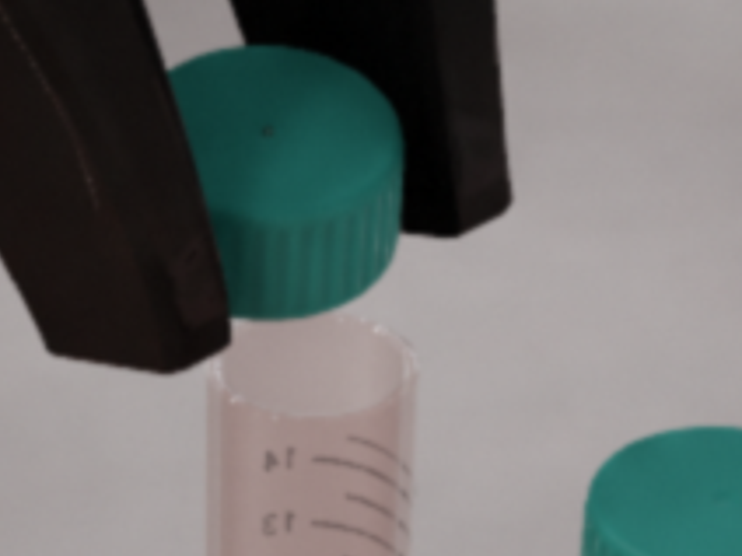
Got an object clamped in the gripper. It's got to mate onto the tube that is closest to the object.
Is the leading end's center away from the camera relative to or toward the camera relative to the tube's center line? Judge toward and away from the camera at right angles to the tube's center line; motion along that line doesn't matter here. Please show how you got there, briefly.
Leading end at [261, 230], tube at [312, 364]
Gap along the axis ≈ 7.6 mm
Pushed straight on, it lands at [260, 312]
Its miss has a component of 50.7 px away from the camera
Scale that way ≈ 6.73 px/mm
Offset = 50.7 / 6.73 = 7.5 mm
Answer: Away

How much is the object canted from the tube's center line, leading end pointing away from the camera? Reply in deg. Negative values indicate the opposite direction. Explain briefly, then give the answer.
If it were straight, the object would be seen about 59° from end-on
It's seen about 48° from end-on
Its back end leans 59 - 48 = 11° toward the camera, so its leading end points away from the camera
Answer: +11

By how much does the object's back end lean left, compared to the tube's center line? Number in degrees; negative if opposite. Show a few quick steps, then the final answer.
Leading end at [261, 230]
10 mm back along its center line: [267, 134]
If it were straight, that would be at [263, 119]
The difference has a component of 4.4 px right
At about 13.0 px/mm, that's 4.4 / 13.0 = 0.3 mm
Its back end leans asin(0.3 / 10) = 2° that way, so its leading end points left
Answer: -2

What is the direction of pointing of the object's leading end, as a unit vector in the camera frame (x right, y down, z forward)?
[-0.12, 0.73, 0.67]

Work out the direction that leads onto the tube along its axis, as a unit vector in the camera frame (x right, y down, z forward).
[-0.07, 0.85, 0.52]
